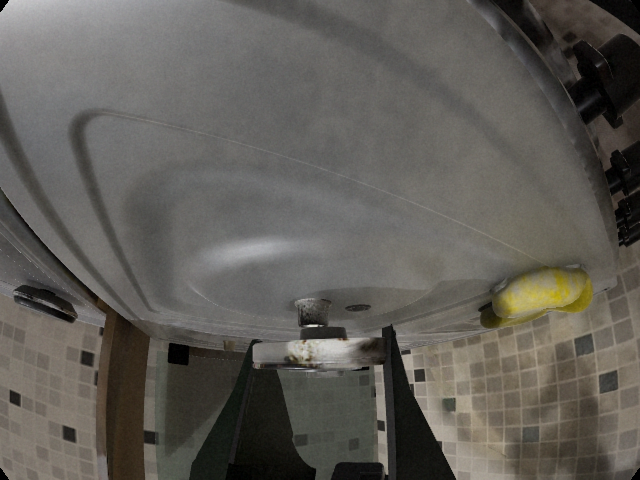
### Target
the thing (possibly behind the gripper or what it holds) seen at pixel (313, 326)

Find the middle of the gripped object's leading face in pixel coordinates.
[323, 329]

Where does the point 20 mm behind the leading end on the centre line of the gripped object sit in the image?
[324, 370]

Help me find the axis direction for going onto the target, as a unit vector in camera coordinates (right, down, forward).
[-0.02, -0.89, 0.46]

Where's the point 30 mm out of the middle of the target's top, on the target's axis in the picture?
[314, 386]

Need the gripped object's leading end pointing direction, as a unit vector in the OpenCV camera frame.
[-0.04, -0.89, 0.45]

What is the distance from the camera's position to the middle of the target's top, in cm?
13.7 cm

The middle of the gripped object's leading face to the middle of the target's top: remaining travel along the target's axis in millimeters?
2.3 mm

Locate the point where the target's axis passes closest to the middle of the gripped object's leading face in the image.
[313, 330]

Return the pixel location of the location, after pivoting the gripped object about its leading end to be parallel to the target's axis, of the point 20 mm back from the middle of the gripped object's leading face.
[323, 370]

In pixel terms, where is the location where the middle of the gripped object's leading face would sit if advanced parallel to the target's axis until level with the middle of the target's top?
[322, 325]

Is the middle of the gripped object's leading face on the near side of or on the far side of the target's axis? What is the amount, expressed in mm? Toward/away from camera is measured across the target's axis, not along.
Hard to tell from this view: probably between 10.0 mm to the near side and 4.0 mm to the far side. I'd look again from closer, or from another side.

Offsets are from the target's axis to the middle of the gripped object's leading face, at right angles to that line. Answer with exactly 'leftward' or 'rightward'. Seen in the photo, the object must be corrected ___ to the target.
leftward

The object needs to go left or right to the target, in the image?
Left

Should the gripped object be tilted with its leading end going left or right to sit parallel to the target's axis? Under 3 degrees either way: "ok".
ok
